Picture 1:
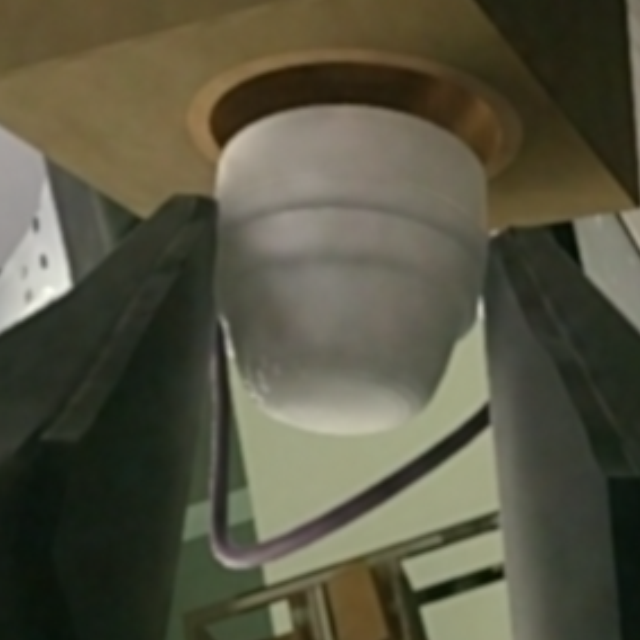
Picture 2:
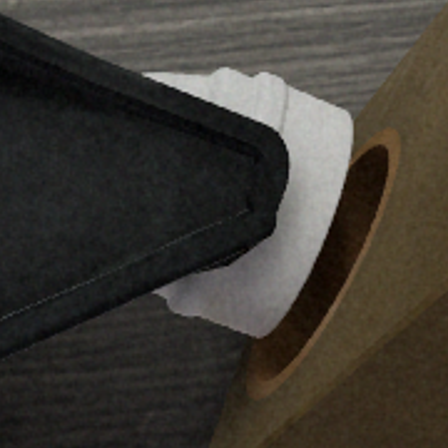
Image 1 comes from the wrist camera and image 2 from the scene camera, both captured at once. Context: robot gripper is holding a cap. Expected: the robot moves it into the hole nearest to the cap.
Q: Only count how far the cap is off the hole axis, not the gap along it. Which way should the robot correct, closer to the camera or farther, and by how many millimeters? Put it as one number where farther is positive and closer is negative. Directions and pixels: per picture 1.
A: -3.5 mm
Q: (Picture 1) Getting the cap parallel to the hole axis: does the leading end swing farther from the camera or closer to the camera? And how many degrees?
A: closer, 7°
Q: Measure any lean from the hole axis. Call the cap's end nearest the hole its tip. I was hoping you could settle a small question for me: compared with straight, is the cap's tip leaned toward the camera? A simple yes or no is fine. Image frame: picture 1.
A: No
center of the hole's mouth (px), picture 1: x=354, y=135
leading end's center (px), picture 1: x=351, y=180
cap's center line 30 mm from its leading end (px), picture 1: x=337, y=406
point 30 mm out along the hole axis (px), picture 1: x=341, y=368
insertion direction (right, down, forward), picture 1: [0.06, -0.86, 0.51]
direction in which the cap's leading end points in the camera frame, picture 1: [0.07, -0.79, 0.60]
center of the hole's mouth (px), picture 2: x=318, y=261
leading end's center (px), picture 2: x=300, y=223
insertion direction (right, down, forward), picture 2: [0.87, 0.46, 0.15]
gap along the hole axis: 4.6 mm
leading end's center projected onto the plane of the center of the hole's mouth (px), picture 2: x=329, y=239
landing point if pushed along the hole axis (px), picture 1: x=353, y=147
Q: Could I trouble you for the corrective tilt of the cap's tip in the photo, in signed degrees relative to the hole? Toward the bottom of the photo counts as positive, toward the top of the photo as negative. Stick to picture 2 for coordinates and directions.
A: +6°
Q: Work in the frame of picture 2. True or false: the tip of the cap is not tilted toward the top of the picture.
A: False
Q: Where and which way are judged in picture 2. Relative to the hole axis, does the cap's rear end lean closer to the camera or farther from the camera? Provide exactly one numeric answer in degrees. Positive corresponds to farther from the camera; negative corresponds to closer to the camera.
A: -2
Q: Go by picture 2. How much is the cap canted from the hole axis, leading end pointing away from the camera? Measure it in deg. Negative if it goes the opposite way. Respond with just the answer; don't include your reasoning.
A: +2
